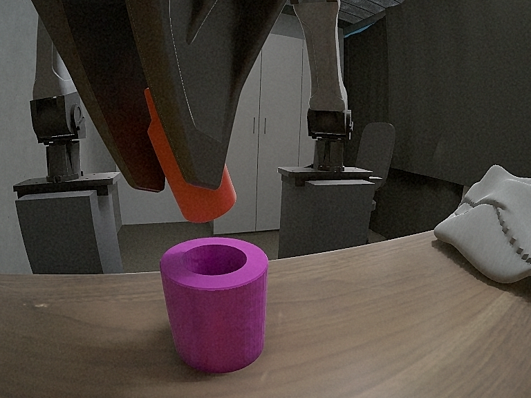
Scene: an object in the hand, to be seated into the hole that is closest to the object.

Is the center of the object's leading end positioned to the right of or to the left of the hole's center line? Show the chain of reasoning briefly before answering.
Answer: Leading end at [209, 205], hole at [213, 258]
Gap along the axis ≈ 19.0 mm
Pushed straight in, it lands at [211, 258]
Its miss has a component of 2.3 px to the left
Scale that way ≈ 2.9 px/mm
Offset = 2.3 / 2.9 = 0.8 mm
So: Left

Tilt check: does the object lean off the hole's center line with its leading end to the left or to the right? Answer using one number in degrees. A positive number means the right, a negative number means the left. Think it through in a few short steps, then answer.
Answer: Leading end at [209, 205]
10 mm back along its center line: [198, 178]
If it were straight, that would be at [209, 173]
The difference has a component of 9.9 px to the left
At about 3.26 px/mm, that's 9.9 / 3.26 = 3.0 mm
Its tail end leans asin(3.0 / 10) = 17° that way, so its leading end points to the right
So: 17

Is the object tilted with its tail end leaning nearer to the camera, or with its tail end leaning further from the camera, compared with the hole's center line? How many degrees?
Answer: Nearer, 16°

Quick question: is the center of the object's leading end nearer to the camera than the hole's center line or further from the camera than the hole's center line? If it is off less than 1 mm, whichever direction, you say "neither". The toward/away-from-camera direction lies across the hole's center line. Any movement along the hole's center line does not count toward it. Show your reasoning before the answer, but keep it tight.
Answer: Leading end at [209, 205], hole at [213, 258]
Gap along the axis ≈ 19.0 mm
Pushed straight in, it lands at [211, 258]
Its miss has a component of 0.0 px nearer to the camera
Scale that way ≈ 1.34 px/mm
Offset = 0.0 / 1.34 = 0.0 mm
So: neither

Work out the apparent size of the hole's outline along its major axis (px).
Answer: 66 px

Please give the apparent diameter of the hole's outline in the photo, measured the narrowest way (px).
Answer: 31 px

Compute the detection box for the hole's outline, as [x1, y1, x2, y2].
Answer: [180, 244, 246, 275]

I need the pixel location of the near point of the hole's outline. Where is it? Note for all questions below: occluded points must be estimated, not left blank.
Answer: [214, 275]

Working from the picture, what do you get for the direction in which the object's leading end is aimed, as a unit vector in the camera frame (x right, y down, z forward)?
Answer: [0.21, 0.81, 0.55]

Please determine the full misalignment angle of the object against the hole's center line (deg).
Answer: 24°
